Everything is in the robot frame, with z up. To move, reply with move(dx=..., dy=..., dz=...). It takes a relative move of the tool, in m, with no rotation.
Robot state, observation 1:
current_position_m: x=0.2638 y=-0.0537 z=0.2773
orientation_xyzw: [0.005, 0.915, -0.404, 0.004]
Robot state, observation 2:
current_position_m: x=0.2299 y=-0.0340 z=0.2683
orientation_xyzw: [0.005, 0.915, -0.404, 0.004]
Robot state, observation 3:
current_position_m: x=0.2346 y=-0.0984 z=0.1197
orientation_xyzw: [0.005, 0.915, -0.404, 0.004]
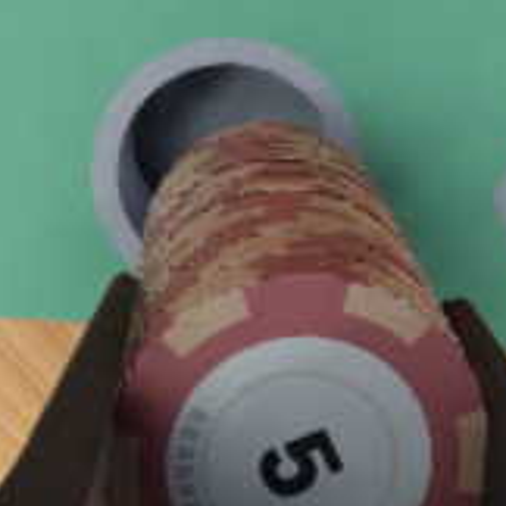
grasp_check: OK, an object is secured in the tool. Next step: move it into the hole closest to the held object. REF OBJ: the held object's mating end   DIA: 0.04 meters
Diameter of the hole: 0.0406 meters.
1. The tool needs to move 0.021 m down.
move(dx=0.0000, dy=0.0000, dz=-0.0210)
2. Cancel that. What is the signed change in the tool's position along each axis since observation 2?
x=0.0047 y=-0.0644 z=-0.1486
